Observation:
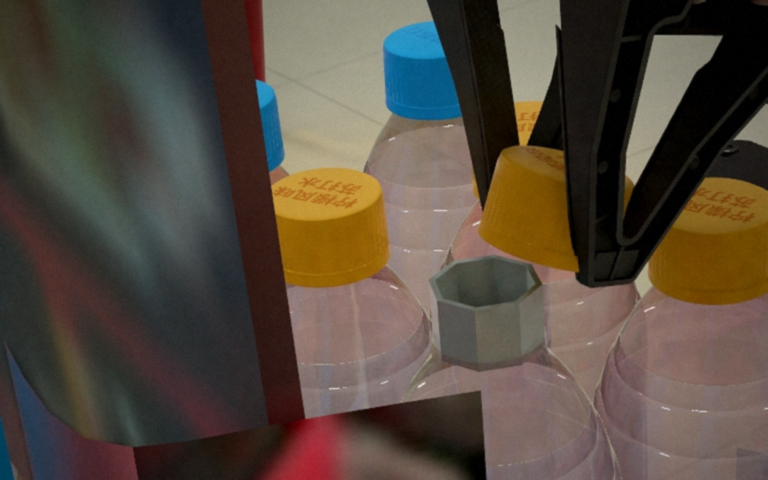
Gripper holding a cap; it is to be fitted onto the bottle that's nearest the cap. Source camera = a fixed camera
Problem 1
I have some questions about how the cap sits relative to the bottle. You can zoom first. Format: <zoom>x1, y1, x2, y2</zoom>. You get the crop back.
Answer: <zoom>310, 20, 730, 440</zoom>
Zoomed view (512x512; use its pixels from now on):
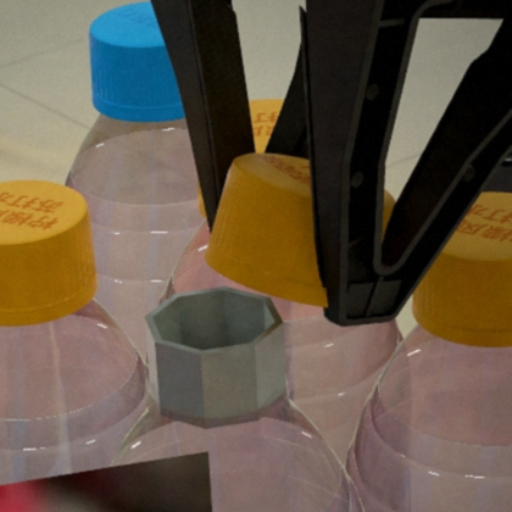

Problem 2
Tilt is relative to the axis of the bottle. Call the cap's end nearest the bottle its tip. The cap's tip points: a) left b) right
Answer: a

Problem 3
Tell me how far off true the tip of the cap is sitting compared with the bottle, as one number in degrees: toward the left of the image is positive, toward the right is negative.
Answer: 17°

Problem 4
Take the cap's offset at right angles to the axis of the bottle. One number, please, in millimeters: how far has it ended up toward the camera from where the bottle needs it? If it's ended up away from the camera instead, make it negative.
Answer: +5 mm

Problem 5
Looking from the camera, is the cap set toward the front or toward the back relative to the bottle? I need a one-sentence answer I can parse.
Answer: It is set toward the front.

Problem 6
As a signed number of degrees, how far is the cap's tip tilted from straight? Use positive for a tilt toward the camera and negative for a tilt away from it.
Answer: +12°

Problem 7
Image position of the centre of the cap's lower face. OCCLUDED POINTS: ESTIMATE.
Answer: [288, 277]

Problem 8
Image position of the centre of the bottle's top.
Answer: [213, 319]

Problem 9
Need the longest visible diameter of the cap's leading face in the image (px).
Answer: 175

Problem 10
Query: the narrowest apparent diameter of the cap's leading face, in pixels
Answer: 43

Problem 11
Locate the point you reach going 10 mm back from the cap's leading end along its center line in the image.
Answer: [302, 224]

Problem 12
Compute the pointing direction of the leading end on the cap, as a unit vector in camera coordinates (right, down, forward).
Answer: [-0.23, 0.94, 0.27]

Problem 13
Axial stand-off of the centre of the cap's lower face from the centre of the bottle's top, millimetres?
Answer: 11 mm

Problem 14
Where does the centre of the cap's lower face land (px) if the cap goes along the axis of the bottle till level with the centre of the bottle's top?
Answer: [290, 328]

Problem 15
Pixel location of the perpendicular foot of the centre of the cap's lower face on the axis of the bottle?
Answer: [210, 268]
